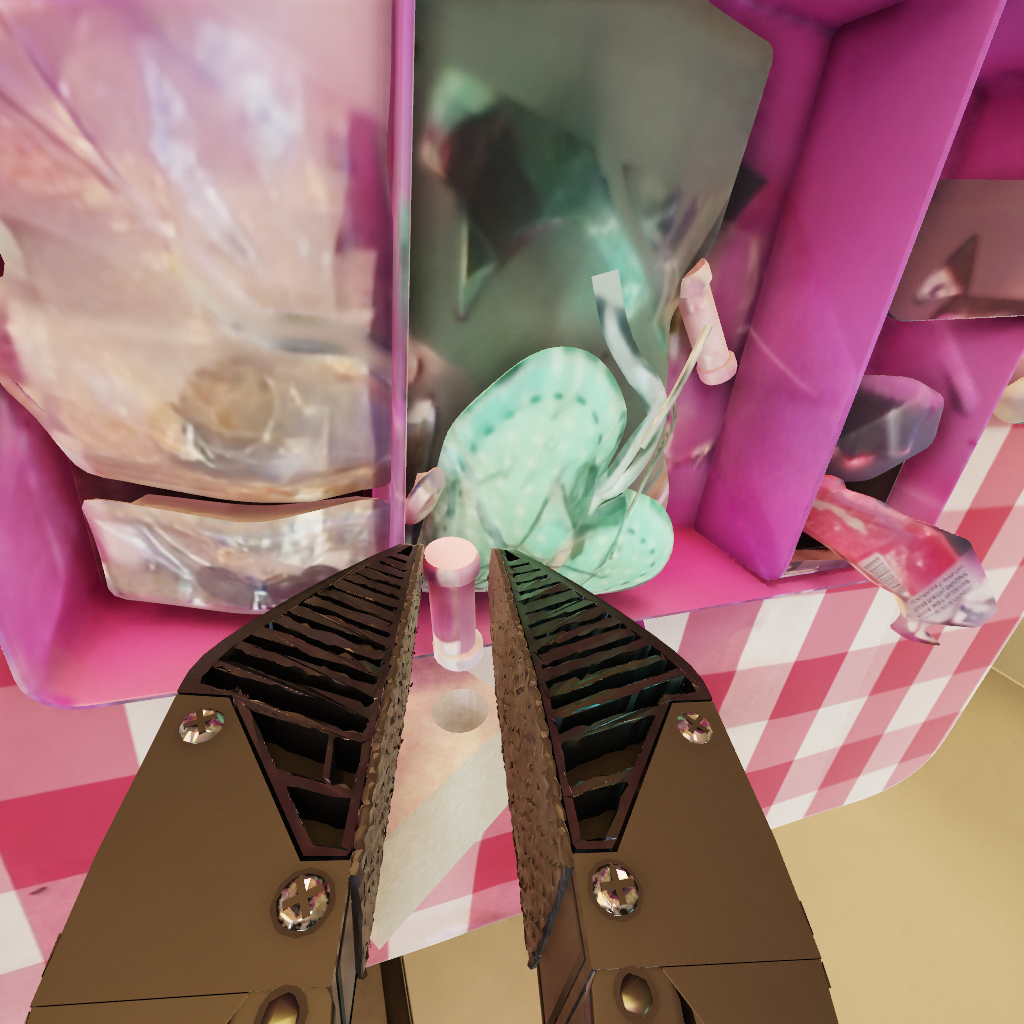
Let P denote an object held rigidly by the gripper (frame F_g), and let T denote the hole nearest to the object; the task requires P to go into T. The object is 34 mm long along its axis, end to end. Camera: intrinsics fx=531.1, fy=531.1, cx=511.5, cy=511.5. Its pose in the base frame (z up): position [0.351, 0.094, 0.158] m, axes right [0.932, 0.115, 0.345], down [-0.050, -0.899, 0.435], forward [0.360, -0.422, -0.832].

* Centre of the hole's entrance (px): (460, 709)
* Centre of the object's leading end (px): (458, 653)
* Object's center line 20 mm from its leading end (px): (458, 596)
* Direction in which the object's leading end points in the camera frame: [-0.05, 0.82, 0.57]
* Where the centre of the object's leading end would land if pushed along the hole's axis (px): (460, 708)
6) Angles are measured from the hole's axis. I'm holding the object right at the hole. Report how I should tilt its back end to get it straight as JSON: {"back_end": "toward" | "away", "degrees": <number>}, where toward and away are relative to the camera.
{"back_end": "away", "degrees": 8}
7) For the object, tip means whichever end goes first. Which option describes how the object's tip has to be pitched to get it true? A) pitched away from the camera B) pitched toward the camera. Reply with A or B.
B
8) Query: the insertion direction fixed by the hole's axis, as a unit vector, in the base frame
[0.10, -0.99, 0.00]
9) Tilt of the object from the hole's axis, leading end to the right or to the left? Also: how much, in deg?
1 degree left
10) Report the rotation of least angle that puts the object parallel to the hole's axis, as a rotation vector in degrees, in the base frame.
[-8, -1, -1]
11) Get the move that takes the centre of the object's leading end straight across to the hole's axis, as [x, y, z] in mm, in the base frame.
[-0.1, 0.0, 0.3]
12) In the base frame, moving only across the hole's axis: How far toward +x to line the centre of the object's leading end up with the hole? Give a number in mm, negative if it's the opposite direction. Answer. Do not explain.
-0.1
